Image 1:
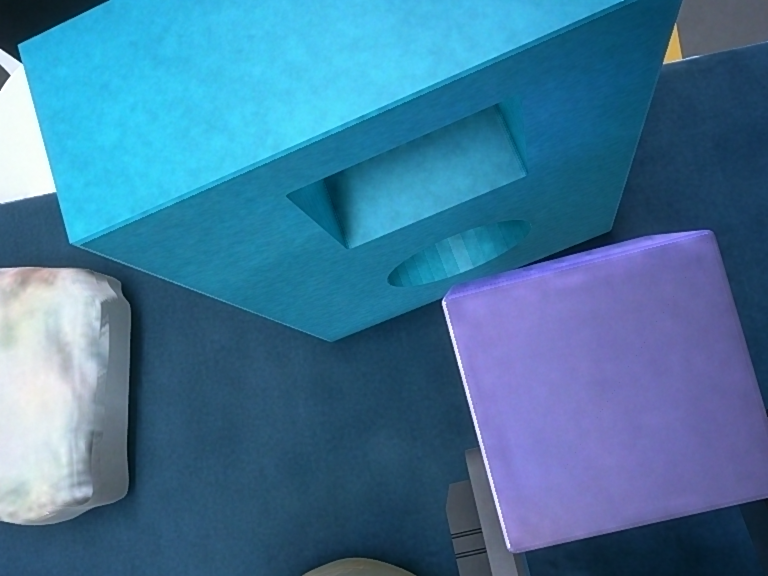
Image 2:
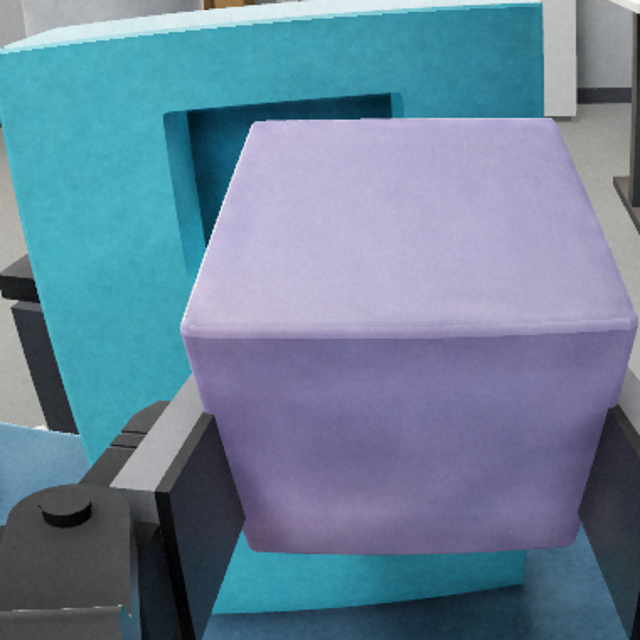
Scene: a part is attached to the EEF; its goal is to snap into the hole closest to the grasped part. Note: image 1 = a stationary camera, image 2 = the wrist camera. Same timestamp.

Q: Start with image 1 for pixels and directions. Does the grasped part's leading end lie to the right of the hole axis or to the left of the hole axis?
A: right

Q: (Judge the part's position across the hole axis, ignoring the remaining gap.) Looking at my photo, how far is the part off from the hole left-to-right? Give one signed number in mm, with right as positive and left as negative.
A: +22 mm

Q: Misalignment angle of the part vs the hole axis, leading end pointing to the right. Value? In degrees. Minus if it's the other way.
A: 7

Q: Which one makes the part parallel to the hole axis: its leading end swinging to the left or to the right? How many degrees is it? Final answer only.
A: left, 7 deg

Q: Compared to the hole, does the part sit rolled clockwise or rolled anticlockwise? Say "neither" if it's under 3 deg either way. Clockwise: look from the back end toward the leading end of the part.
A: neither

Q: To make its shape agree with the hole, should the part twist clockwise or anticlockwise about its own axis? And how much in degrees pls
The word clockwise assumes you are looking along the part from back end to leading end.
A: anticlockwise, 1 deg

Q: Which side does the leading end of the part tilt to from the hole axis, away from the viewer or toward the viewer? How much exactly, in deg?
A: toward, 14 deg

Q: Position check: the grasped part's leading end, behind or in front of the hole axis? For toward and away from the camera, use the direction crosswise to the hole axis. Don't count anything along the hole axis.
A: in front

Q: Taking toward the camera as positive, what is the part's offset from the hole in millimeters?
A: 4 mm

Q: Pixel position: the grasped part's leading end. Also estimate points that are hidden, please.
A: [558, 260]

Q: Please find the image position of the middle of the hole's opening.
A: [420, 183]

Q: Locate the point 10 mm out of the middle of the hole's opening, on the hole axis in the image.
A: [435, 221]

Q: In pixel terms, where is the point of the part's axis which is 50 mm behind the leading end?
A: [619, 483]

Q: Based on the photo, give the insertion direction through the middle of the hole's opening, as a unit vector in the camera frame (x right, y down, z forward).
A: [-0.33, -0.91, 0.24]

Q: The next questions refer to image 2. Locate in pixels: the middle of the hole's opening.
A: [292, 214]

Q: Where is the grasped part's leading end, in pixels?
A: [404, 239]

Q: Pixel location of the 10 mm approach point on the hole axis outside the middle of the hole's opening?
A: [291, 231]

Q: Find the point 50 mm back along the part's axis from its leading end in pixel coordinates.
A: [408, 464]

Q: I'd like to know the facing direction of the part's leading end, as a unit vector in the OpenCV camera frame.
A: [0.00, -0.52, 0.86]

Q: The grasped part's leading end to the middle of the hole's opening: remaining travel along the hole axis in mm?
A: 30 mm

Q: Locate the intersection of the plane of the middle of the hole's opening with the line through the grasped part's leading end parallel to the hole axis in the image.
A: [388, 187]

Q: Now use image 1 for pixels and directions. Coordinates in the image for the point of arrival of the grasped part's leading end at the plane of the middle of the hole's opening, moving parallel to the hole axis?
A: [506, 140]

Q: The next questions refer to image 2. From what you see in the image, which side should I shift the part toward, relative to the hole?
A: The left

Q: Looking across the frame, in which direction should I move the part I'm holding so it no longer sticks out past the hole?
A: To the left.

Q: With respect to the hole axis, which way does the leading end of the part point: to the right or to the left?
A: right

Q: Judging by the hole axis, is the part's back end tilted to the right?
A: no
